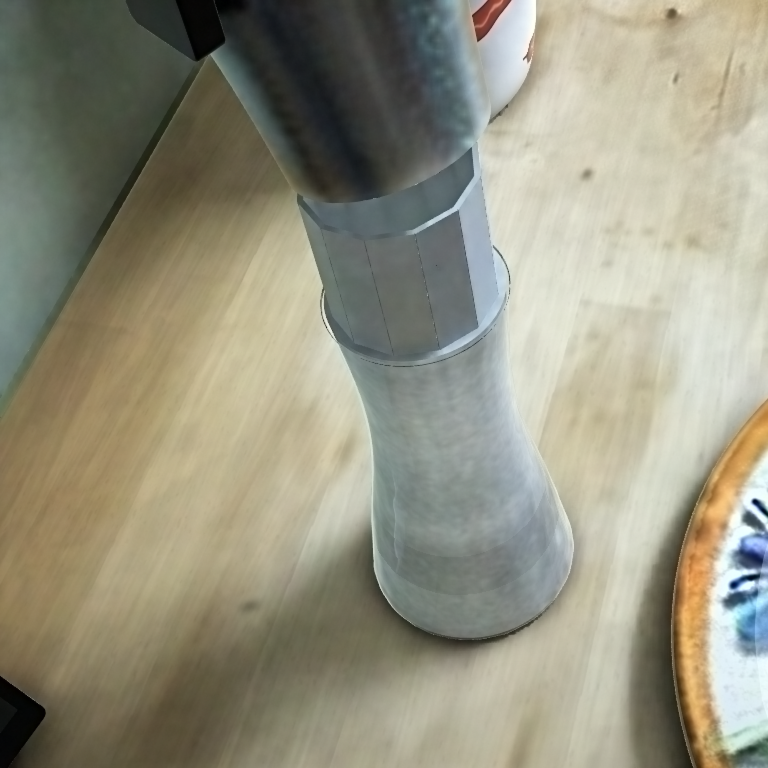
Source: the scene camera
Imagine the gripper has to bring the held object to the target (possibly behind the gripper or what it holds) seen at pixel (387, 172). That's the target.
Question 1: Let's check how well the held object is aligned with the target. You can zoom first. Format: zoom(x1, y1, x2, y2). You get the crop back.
zoom(200, 0, 600, 400)
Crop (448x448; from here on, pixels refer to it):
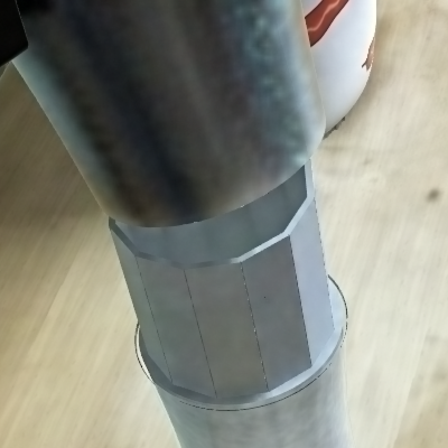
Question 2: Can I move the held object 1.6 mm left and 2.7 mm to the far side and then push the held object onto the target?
No. That move goes the wrong way. Swing the held object's back end 8° right and 12° to the near side, pivoting on its leading end. Shift the held object 1.6 mm left and 2.7 mm to the near side. Then slide it straight on.
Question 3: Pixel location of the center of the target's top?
(209, 192)
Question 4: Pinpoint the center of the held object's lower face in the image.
(209, 154)
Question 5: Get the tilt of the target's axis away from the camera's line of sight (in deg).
48
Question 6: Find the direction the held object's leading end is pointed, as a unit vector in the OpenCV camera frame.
[0.33, 0.72, 0.61]
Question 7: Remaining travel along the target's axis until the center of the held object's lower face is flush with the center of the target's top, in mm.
7.3 mm
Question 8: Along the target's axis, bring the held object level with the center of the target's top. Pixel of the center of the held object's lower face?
(215, 182)
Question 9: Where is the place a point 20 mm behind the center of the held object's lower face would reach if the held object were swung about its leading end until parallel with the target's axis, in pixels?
(191, 72)
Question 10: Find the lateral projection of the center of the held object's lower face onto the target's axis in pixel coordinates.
(203, 165)
